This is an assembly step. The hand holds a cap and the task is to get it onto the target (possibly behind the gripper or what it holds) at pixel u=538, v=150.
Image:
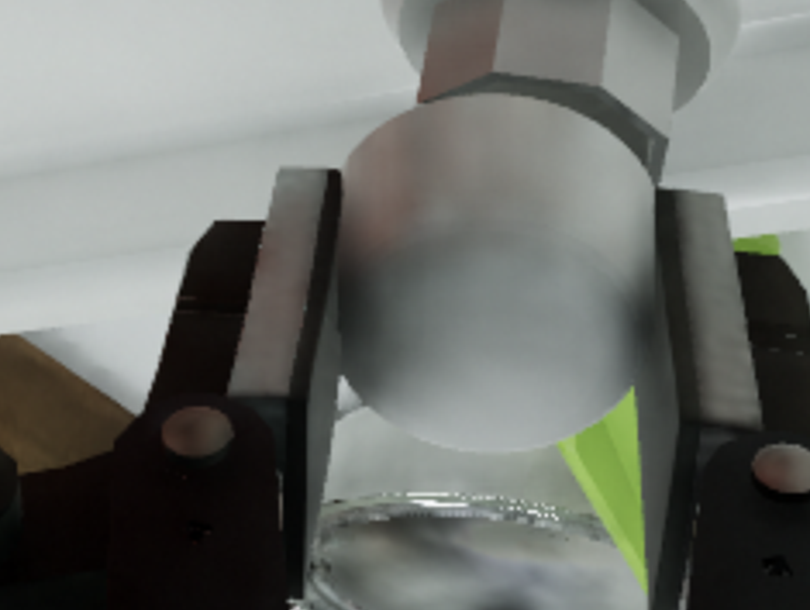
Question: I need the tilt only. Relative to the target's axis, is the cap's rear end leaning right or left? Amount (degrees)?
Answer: 4 degrees right
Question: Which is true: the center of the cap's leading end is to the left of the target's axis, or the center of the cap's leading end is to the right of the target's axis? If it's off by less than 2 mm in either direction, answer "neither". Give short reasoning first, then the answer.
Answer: Leading end at x=493, y=230, target at x=538, y=150
Gap along the axis ≈ 9.6 mm
Pushed straight on, it lands at x=506, y=146
Its miss has a component of 32.3 px left
Scale that way ≈ 10.19 px/mm
Offset = 32.3 / 10.19 = 3.2 mm
Final answer: left
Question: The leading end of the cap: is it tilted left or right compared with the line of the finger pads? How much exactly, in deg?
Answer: 0 degrees
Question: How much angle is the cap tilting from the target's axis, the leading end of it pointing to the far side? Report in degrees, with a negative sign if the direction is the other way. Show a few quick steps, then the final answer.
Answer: If it were straight, the cap would be seen about 59° from end-on
It's seen about 40° from end-on
Its rear end leans 59 - 40 = 19° to the near side, so its leading end points to the far side
Final answer: 19
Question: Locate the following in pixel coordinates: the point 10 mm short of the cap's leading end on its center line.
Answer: x=490, y=301
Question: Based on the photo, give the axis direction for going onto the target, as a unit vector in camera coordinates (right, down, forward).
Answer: [0.14, -0.79, 0.59]
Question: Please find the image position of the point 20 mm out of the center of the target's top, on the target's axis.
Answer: x=512, y=330
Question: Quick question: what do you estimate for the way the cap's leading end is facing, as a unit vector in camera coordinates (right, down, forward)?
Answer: [0.04, -0.56, 0.83]
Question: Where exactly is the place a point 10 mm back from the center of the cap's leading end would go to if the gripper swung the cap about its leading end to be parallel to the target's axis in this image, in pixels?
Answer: x=479, y=322
